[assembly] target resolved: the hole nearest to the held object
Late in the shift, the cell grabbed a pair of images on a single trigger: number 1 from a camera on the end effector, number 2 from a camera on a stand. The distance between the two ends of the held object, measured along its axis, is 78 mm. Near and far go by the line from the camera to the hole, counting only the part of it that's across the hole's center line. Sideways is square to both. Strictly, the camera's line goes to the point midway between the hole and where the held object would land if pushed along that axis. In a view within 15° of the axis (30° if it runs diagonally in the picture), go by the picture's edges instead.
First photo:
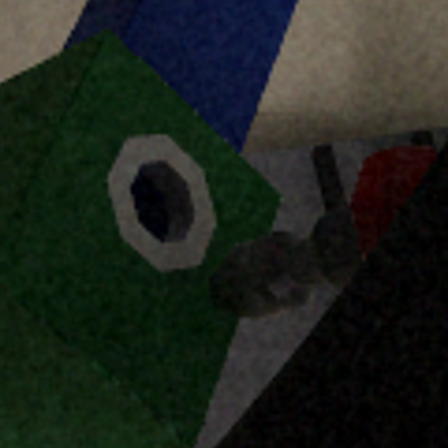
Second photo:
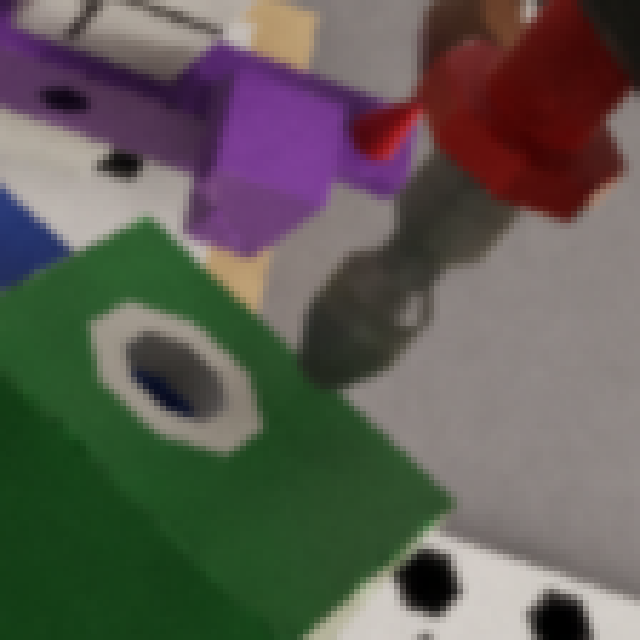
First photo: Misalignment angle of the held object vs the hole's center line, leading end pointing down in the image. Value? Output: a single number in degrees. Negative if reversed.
0
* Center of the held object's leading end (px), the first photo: [219, 292]
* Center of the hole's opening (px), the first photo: [162, 202]
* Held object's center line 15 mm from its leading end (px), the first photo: [364, 243]
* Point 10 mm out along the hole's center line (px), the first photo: [251, 167]
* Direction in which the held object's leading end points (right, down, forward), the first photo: [-0.72, 0.33, 0.61]
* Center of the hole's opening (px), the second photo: [175, 377]
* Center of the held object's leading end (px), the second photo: [317, 374]
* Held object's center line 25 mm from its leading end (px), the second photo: [576, 61]
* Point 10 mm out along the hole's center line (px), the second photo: [267, 259]
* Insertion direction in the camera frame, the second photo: [-0.43, 0.69, 0.59]
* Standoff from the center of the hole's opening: 3 mm
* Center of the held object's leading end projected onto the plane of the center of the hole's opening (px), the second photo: [290, 407]
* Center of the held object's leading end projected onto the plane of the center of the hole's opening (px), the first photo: [193, 300]
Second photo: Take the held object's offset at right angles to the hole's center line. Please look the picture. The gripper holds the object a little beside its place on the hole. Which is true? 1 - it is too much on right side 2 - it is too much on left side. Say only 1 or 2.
1
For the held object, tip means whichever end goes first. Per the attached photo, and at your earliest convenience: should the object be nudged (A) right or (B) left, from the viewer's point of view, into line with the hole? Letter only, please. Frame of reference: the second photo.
B
